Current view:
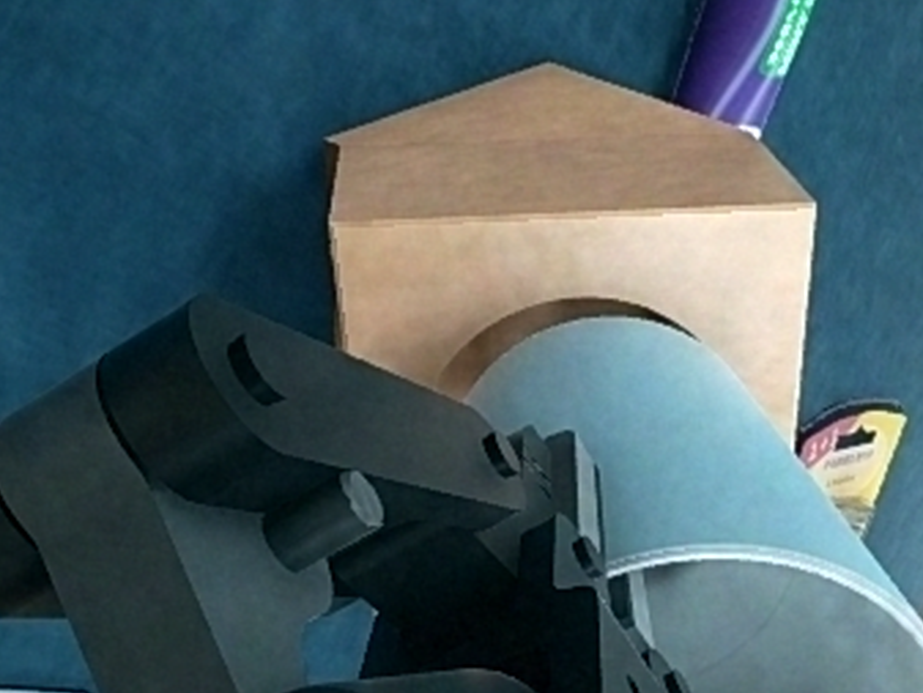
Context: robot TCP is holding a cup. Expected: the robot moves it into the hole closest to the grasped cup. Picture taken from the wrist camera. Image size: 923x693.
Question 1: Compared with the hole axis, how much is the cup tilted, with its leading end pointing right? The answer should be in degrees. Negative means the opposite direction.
0

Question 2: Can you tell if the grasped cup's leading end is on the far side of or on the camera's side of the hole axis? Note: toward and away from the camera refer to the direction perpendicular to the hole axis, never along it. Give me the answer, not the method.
camera's side

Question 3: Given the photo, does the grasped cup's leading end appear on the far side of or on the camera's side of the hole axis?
camera's side
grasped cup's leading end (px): (603, 462)
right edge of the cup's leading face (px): (753, 422)
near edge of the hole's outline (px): (540, 303)
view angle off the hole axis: 28 degrees
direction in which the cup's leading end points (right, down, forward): [-0.12, -0.53, 0.84]
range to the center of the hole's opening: 28.3 cm
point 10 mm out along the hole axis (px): (585, 473)
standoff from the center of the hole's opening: 13.5 mm
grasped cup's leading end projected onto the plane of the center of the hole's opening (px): (595, 433)
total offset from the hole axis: 5.5 mm
